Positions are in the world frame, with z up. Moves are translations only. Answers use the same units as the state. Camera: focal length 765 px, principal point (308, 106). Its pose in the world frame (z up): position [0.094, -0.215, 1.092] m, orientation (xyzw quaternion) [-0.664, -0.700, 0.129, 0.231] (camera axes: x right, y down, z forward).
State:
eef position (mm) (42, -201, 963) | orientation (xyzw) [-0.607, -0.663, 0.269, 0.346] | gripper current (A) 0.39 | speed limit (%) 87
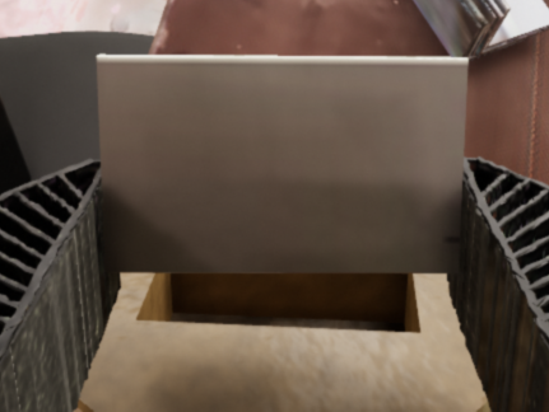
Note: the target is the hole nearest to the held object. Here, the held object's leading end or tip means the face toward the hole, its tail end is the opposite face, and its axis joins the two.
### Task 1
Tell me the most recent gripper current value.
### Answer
0.39 A
